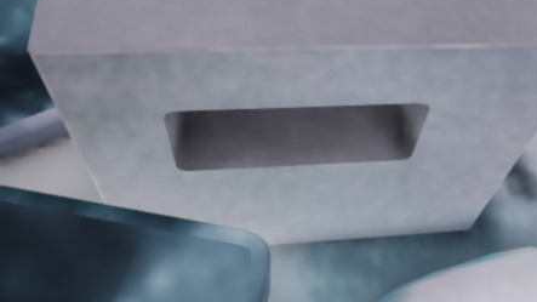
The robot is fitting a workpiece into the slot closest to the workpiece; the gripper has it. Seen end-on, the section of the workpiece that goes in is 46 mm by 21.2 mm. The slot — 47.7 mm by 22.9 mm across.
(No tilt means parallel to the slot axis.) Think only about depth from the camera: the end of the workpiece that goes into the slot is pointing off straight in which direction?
Toward the camera

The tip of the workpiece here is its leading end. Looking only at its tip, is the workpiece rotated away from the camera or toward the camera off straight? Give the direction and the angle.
Toward the camera, 7°

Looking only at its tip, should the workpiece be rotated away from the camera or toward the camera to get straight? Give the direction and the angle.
Away from the camera, 7°

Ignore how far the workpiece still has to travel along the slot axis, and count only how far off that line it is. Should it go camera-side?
No.

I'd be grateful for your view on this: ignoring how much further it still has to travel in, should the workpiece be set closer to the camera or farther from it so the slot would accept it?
farther

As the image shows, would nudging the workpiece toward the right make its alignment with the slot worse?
No

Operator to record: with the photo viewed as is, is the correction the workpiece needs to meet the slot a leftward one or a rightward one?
Rightward

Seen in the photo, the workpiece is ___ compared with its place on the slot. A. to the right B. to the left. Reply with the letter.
B

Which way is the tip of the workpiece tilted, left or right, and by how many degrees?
Right, 15 degrees

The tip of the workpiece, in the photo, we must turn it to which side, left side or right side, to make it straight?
left

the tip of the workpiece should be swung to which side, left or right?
left
